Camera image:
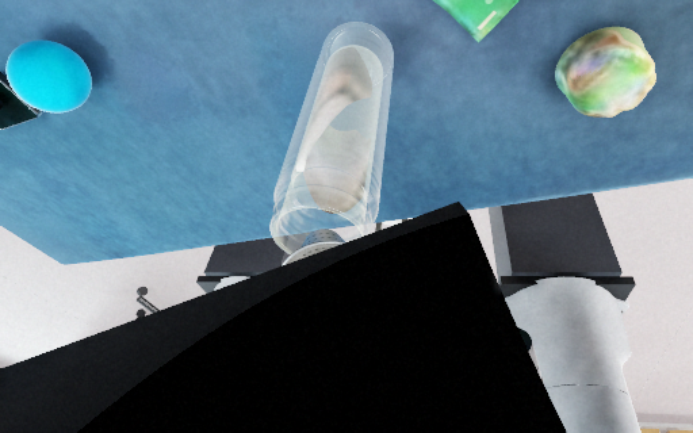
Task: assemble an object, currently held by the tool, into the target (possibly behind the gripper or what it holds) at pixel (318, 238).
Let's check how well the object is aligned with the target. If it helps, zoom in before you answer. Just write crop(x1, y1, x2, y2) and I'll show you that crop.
crop(230, 130, 410, 310)
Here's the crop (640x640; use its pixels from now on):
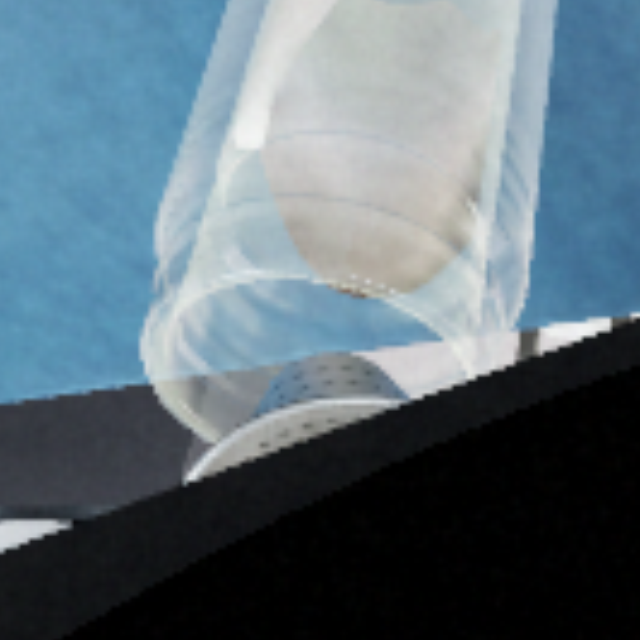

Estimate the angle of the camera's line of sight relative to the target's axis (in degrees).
54

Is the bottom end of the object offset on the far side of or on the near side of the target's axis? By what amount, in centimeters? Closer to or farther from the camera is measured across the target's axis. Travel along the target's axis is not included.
0.46 cm to the near side

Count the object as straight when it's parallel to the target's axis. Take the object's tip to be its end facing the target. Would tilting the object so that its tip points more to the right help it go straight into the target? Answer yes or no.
yes

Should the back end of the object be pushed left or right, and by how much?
Left, 11°

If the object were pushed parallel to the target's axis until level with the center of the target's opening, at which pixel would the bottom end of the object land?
(337, 372)

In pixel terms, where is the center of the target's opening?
(314, 385)

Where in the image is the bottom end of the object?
(330, 404)

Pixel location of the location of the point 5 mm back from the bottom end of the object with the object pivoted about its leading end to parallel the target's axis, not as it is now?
(325, 431)

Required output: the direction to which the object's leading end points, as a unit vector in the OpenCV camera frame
[-0.12, -0.58, 0.81]

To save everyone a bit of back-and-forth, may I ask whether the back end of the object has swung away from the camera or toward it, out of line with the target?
Toward

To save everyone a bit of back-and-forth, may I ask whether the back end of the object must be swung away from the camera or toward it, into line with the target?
Away

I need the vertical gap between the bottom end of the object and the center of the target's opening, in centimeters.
0.61

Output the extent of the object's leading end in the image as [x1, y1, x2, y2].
[260, 349, 399, 456]

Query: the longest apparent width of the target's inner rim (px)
314

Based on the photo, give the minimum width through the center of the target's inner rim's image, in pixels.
184
